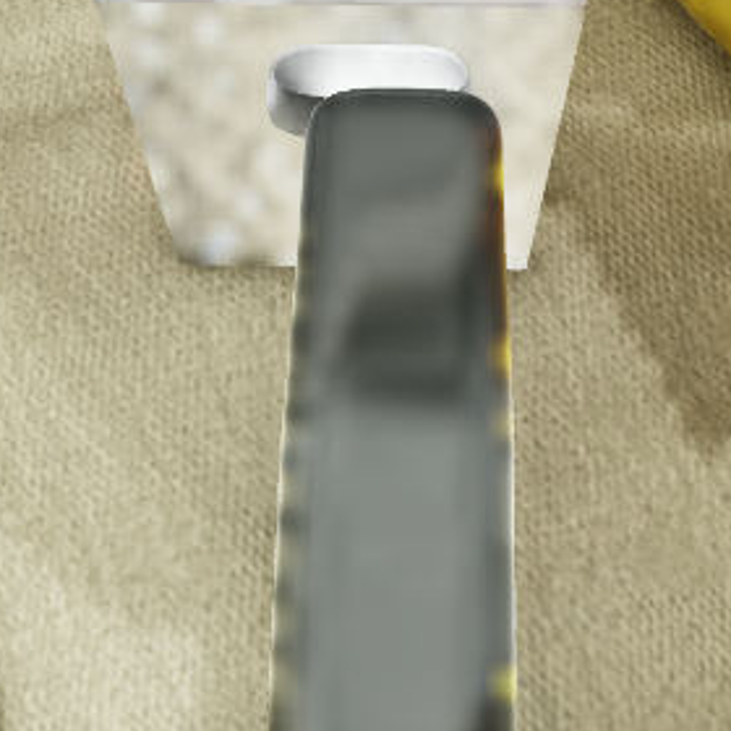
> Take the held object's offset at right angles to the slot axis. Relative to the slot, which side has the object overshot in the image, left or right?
Right
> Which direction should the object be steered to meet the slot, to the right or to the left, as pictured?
It should be steered to the left.
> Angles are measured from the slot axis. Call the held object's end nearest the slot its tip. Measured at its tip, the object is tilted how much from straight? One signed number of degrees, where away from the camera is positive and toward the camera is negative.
-7.9°
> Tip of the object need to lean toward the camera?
No
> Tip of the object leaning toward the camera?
Yes
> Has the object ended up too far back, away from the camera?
Yes
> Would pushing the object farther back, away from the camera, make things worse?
Yes
